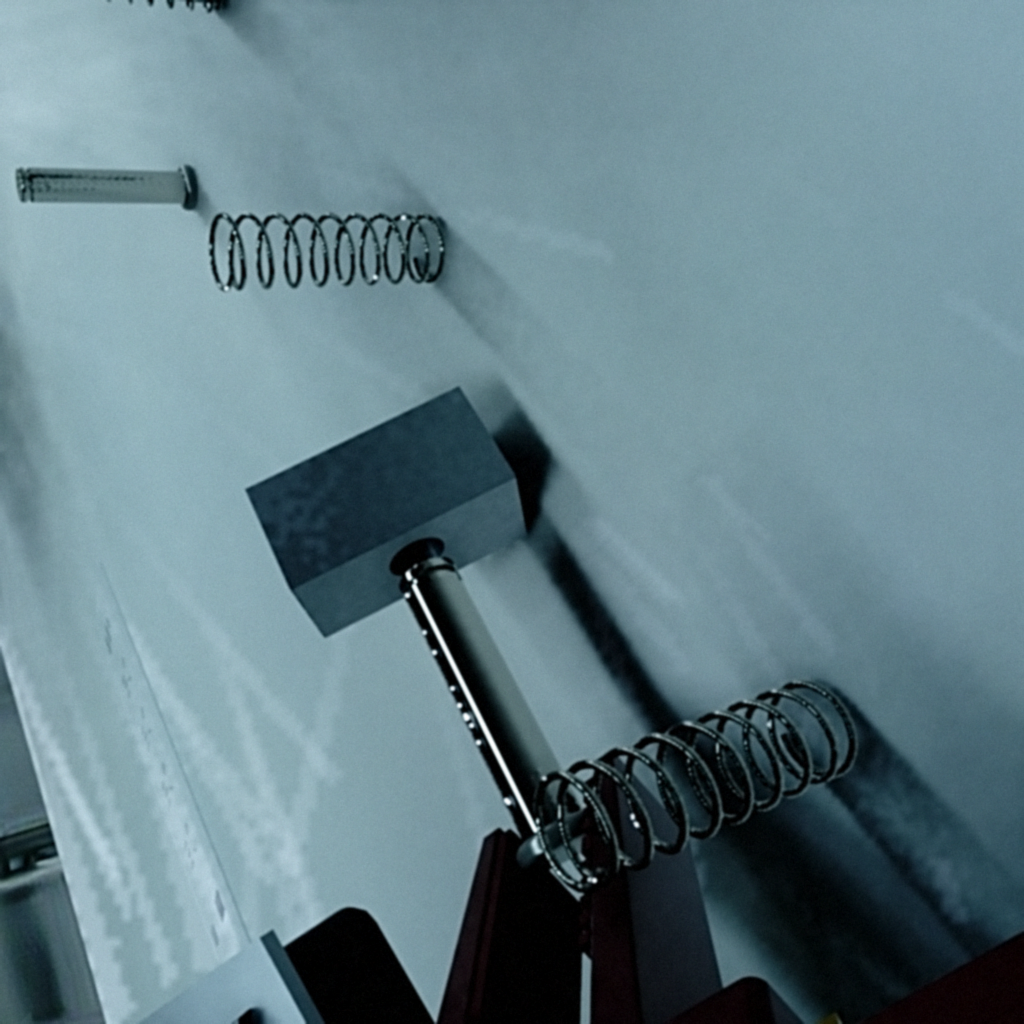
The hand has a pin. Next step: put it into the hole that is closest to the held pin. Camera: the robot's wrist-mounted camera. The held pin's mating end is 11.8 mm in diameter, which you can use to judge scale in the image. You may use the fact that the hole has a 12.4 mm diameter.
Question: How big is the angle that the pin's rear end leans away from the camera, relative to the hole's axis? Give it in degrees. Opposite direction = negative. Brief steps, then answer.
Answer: If it were straight, the pin would be seen about 62° from end-on
It's seen about 62° from end-on
Its rear end leans 62 - 62 = 0°
Final answer: 0

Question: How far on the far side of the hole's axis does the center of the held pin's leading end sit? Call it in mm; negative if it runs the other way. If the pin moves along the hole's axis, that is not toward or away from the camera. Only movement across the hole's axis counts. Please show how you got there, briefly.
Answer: Leading end at (426, 574), hole at (417, 557)
Gap along the axis ≈ 7.5 mm
Pushed straight in, it lands at (410, 545)
Its miss has a component of 13.2 px nearer to the camera
Scale that way ≈ 2.42 px/mm
Offset = 13.2 / 2.42 = 5.5 mm
Final answer: -5.5

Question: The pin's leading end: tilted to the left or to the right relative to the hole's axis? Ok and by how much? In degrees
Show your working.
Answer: Leading end at (426, 574)
50 mm back along its center line: (541, 801)
If it were straight, that would be at (545, 798)
The difference has a component of 5.5 px to the left
At about 5.79 px/mm, that's 5.5 / 5.79 = 0.9 mm
Its rear end leans asin(0.9 / 50) = 1° that way, so its leading end points to the right
Final answer: Right, 1°
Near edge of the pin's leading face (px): (419, 561)
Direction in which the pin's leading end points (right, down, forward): [-0.44, -0.76, 0.48]
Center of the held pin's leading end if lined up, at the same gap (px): (432, 585)
